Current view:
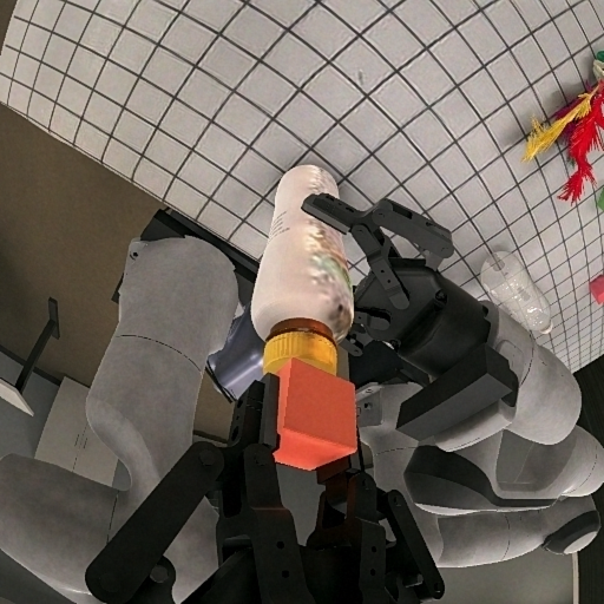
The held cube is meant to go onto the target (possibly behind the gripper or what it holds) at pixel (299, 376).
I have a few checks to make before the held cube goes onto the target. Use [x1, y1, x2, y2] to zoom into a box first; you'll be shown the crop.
[210, 310, 390, 490]
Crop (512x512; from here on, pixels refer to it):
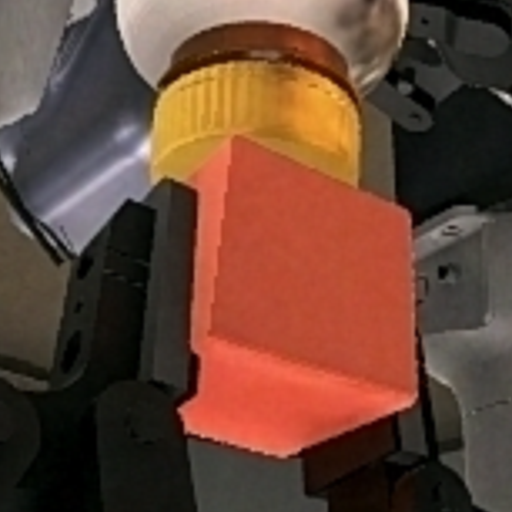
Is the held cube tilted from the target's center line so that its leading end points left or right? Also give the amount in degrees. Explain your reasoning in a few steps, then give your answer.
Leading end at [268, 220]
30 mm back along its center line: [255, 380]
If it were straight, that would be at [261, 388]
The difference has a component of 6.6 px left
At about 6.52 px/mm, that's 6.6 / 6.52 = 1.0 mm
Its rear end leans asin(1.0 / 30) = 2° that way, so its leading end points right
=> Right, 2 degrees
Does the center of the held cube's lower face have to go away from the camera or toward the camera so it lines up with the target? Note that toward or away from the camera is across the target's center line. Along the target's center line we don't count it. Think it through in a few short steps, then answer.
Leading end at [268, 220], target at [252, 189]
Gap along the axis ≈ 8.6 mm
Pushed straight on, it lands at [269, 177]
Its miss has a component of 13.1 px toward the camera
Scale that way ≈ 2.67 px/mm
Offset = 13.1 / 2.67 = 4.9 mm
=> Away
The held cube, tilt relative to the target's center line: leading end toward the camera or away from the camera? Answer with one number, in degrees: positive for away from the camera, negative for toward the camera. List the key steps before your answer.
Leading end at [268, 220]
30 mm back along its center line: [255, 380]
If it were straight, that would be at [261, 388]
The difference has a component of 6.2 px toward the camera
At about 1.65 px/mm, that's 6.2 / 1.65 = 3.8 mm
Its rear end leans asin(3.8 / 30) = 7° that way, so its leading end points away from the camera
=> 7
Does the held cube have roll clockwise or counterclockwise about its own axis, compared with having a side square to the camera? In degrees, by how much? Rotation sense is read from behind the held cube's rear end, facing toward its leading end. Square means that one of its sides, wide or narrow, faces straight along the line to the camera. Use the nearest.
Clockwise, 31 degrees
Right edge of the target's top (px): [355, 193]
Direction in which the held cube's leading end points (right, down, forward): [0.07, -0.64, 0.77]
